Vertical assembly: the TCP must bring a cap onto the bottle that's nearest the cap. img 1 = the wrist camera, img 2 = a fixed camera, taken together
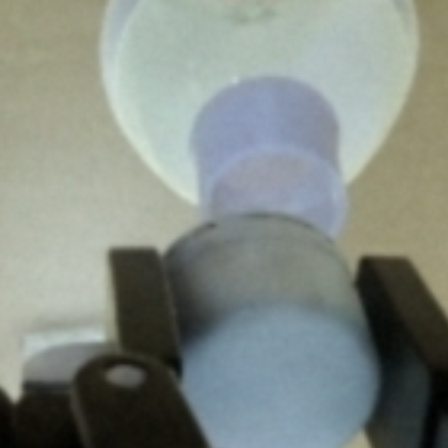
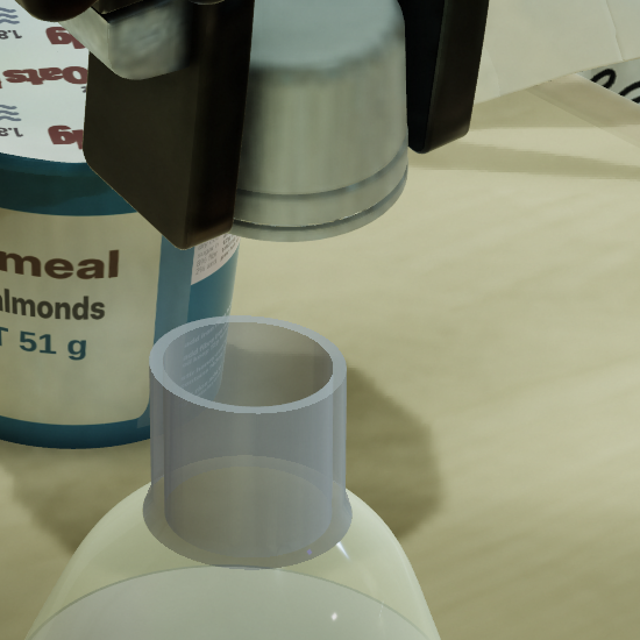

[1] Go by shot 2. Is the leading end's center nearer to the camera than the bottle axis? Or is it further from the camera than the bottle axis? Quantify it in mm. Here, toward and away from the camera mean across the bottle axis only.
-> 4 mm further

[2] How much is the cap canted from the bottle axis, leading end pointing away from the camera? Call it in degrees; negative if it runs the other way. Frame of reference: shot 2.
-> 7
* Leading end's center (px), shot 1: (246, 299)
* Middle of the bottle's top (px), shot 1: (272, 208)
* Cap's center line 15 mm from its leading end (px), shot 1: (261, 353)
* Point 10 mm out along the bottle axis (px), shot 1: (276, 241)
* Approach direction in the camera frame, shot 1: [0.09, -0.57, 0.81]
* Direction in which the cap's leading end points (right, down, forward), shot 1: [0.00, -0.50, 0.87]
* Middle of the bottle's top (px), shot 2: (247, 362)
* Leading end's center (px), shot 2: (283, 171)
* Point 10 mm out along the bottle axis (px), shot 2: (250, 293)
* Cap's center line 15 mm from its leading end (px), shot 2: (286, 68)
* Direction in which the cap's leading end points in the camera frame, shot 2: [-0.08, 0.80, 0.59]
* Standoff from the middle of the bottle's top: 25 mm
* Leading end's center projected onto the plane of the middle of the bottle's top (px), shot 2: (274, 347)
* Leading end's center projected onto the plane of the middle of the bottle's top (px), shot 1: (241, 212)

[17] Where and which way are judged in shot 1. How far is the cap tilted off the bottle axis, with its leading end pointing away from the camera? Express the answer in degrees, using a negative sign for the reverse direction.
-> 4

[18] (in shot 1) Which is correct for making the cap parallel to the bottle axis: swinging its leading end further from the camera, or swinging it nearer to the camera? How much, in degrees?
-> 4° nearer

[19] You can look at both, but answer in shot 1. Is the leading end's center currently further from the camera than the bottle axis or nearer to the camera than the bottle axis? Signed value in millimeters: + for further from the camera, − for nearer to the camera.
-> 0
